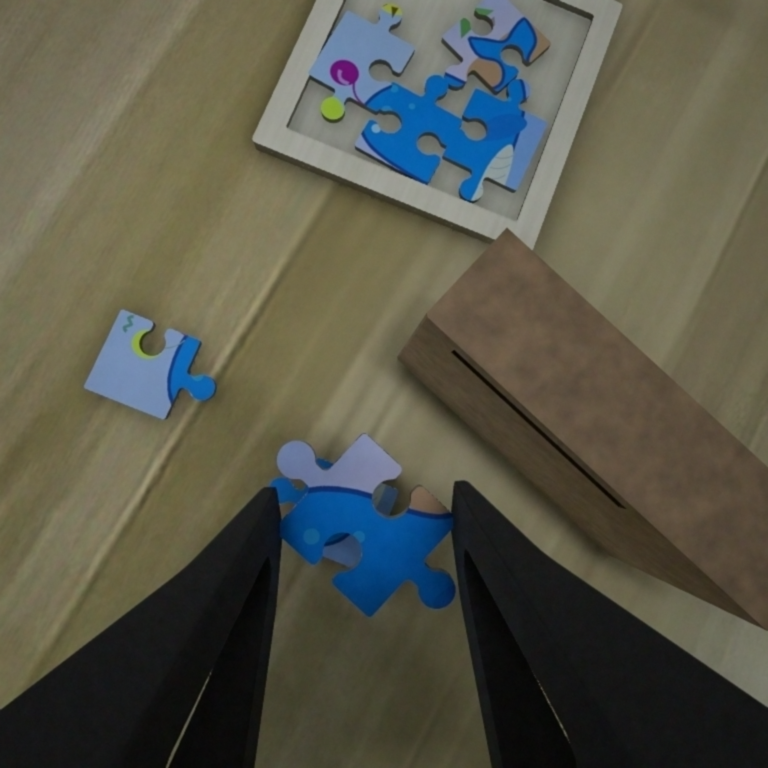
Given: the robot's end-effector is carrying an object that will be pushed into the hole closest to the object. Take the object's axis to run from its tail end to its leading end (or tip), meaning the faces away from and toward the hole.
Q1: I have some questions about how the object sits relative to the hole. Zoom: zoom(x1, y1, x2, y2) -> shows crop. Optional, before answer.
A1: zoom(240, 120, 690, 570)
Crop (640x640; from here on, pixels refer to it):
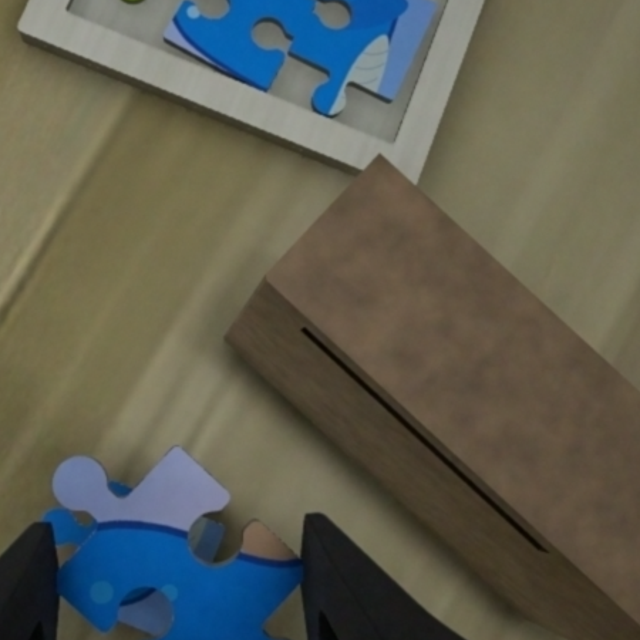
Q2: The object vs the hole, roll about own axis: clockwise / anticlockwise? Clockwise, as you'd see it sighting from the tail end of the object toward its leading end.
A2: Clockwise
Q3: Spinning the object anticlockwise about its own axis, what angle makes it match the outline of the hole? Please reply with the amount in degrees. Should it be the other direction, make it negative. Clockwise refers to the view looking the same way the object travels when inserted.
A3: 2
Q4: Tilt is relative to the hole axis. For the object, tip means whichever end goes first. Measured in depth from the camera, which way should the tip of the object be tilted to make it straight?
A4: Away from the camera
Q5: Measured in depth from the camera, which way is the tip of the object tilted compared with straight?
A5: Toward the camera
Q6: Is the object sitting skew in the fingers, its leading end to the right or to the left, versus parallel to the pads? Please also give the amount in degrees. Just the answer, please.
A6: Right, 44 degrees
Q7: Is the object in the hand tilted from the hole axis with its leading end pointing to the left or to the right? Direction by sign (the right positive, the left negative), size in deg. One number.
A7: 1
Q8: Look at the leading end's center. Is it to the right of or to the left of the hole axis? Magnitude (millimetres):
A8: Left, 14.5 mm
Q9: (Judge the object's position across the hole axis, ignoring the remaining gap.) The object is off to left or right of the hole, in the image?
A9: Left
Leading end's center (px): (243, 505)
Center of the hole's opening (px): (423, 440)
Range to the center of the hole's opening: 11.8 cm
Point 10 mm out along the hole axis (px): (383, 485)
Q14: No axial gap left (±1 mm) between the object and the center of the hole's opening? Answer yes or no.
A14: No
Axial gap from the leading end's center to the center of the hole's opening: 27.8 mm
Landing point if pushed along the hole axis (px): (354, 381)
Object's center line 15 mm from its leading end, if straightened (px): (181, 576)
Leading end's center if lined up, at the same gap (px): (312, 568)
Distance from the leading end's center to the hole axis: 14.6 mm
